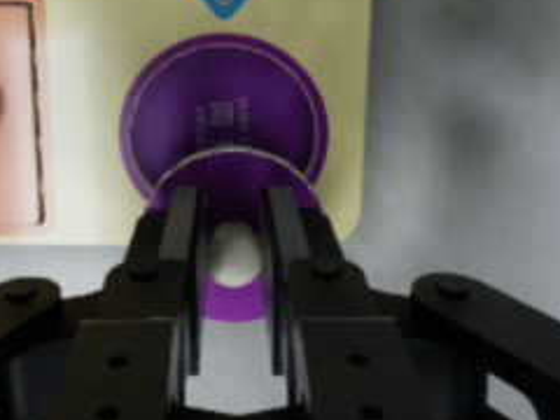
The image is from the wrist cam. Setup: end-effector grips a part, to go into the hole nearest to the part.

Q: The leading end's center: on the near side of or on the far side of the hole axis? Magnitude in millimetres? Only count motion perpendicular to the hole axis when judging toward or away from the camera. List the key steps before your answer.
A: Leading end at [233, 233], hole at [223, 136]
Gap along the axis ≈ 6.8 mm
Pushed straight in, it lands at [233, 220]
Its miss has a component of 83.8 px to the far side
Scale that way ≈ 3.99 px/mm
Offset = 83.8 / 3.99 = 21.0 mm
So: Far side, 21.0 mm
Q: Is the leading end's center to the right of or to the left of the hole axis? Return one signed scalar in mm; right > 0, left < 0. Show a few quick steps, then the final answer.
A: Leading end at [233, 233], hole at [223, 136]
Gap along the axis ≈ 6.8 mm
Pushed straight in, it lands at [233, 220]
Its miss has a component of 9.7 px right
Scale that way ≈ 4.23 px/mm
Offset = 9.7 / 4.23 = 2.3 mm
So: 2.3
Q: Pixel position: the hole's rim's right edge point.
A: [316, 136]
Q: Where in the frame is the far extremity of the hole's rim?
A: [223, 223]
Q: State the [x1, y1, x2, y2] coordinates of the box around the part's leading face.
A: [142, 146, 325, 314]
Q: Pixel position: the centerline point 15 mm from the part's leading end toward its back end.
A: [233, 265]
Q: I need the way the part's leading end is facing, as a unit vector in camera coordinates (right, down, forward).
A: [0.03, -0.24, 0.97]
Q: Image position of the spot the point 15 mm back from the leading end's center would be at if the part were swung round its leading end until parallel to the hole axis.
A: [234, 263]
